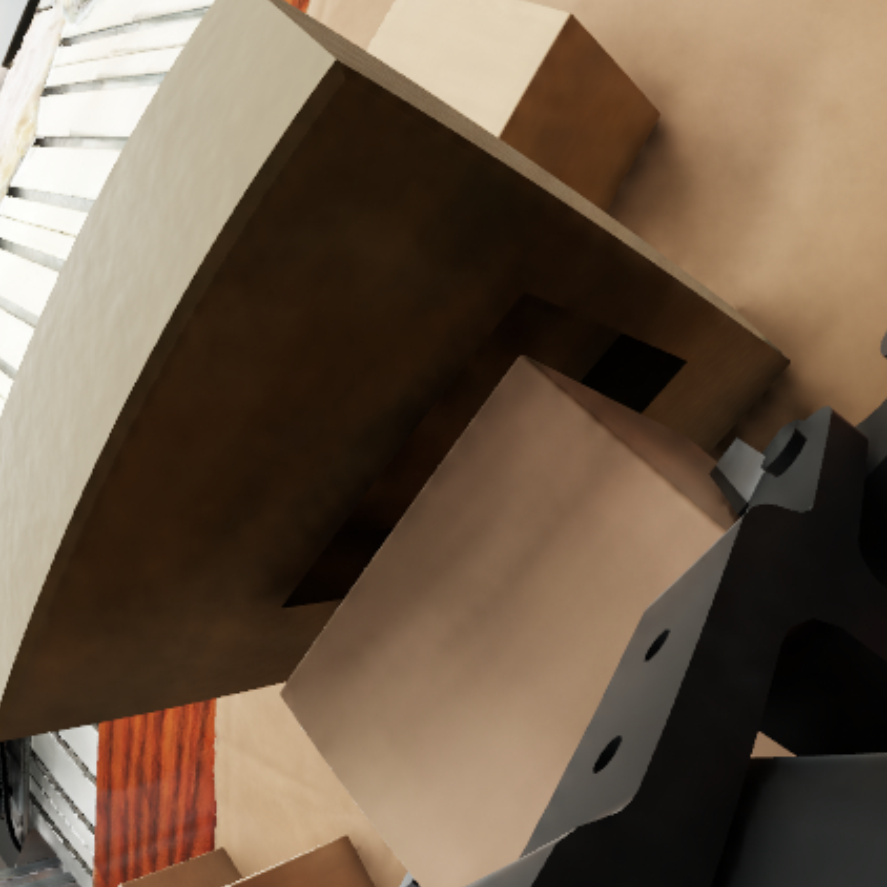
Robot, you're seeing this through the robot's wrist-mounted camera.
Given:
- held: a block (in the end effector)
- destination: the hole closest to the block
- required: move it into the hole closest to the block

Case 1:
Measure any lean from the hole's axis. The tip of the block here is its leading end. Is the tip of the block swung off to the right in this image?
No.
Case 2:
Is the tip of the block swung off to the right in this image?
No.
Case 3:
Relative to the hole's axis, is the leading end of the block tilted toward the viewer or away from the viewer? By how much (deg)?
6.5° away
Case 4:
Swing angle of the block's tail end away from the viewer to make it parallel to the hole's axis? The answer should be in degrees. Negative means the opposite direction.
+6.5
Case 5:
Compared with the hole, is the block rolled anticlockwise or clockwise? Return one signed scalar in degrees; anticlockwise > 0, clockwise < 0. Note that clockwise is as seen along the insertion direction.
-4.8
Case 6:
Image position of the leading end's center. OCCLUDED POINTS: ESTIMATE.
(507, 550)
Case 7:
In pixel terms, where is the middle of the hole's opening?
(506, 471)
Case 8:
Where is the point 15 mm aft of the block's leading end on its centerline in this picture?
(570, 616)
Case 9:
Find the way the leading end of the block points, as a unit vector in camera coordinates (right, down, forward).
[-0.67, -0.58, 0.46]
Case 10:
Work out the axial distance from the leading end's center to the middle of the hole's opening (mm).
10.8
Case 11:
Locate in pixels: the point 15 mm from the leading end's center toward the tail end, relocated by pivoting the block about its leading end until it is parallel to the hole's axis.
(567, 623)
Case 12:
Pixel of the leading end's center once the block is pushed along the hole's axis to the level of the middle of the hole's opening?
(467, 501)
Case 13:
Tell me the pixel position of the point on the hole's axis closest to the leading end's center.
(547, 519)
